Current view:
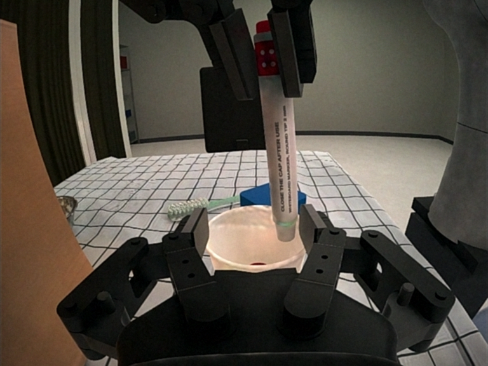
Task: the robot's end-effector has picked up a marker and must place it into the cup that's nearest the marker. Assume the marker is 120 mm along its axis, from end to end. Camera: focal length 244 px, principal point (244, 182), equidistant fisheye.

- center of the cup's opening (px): (257, 230)
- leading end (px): (285, 236)
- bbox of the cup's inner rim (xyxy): [205, 206, 308, 265]
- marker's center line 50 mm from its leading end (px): (282, 161)
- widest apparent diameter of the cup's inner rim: 103 px
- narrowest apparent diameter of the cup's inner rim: 59 px
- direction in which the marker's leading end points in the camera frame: [0.13, 0.89, 0.44]
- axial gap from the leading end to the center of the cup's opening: 4.7 mm
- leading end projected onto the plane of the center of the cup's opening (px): (285, 242)
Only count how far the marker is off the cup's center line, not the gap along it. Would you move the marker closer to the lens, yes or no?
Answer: No
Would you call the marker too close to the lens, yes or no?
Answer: Yes
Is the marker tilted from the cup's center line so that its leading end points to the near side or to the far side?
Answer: far side
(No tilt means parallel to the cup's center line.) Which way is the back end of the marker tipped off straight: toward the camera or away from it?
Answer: The back end is tipped toward the camera.
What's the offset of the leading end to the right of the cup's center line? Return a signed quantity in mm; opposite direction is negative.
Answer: +18.7
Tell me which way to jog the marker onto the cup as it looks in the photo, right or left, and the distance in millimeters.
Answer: Left, 18.7 millimeters
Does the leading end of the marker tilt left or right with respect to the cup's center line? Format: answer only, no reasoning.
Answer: right
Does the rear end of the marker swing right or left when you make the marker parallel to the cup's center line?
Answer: right
